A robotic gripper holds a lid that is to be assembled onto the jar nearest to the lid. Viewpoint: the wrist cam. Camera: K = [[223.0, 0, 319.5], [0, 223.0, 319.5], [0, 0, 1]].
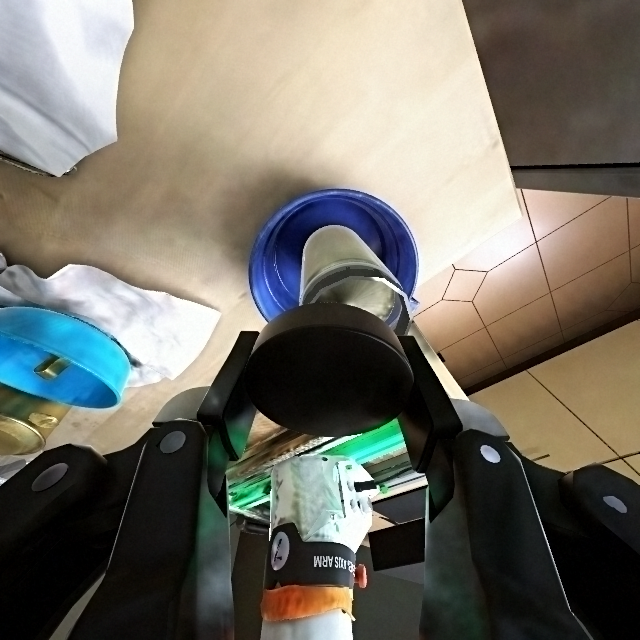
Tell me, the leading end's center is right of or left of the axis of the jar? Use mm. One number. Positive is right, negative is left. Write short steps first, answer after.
Leading end at (327, 364), jar at (356, 327)
Gap along the axis ≈ 17.0 mm
Pushed straight on, it lands at (325, 335)
Its miss has a component of 32.0 px left
Scale that way ≈ 2.4 px/mm
Offset = 32.0 / 2.4 = 13.3 mm
Answer: -13.3

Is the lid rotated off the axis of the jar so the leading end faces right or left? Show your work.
Leading end at (327, 364)
10 mm back along its center line: (327, 386)
If it were straight, that would be at (329, 386)
The difference has a component of 1.6 px left
At about 3.1 px/mm, that's 1.6 / 3.1 = 0.5 mm
Its tail end leans asin(0.5 / 10) = 3° that way, so its leading end points right
Answer: Right

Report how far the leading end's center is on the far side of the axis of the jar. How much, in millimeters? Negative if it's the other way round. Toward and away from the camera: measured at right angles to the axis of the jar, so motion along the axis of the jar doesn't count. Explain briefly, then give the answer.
Leading end at (327, 364), jar at (356, 327)
Gap along the axis ≈ 17.0 mm
Pushed straight on, it lands at (325, 335)
Its miss has a component of 2.1 px away from the camera
Scale that way ≈ 1.92 px/mm
Offset = 2.1 / 1.92 = 1.1 mm
Answer: 1.1

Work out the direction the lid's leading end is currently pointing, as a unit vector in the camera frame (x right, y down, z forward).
[0.02, -0.55, 0.84]

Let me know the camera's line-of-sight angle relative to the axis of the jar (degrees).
37 degrees

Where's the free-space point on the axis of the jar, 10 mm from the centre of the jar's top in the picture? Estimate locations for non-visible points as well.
(360, 342)
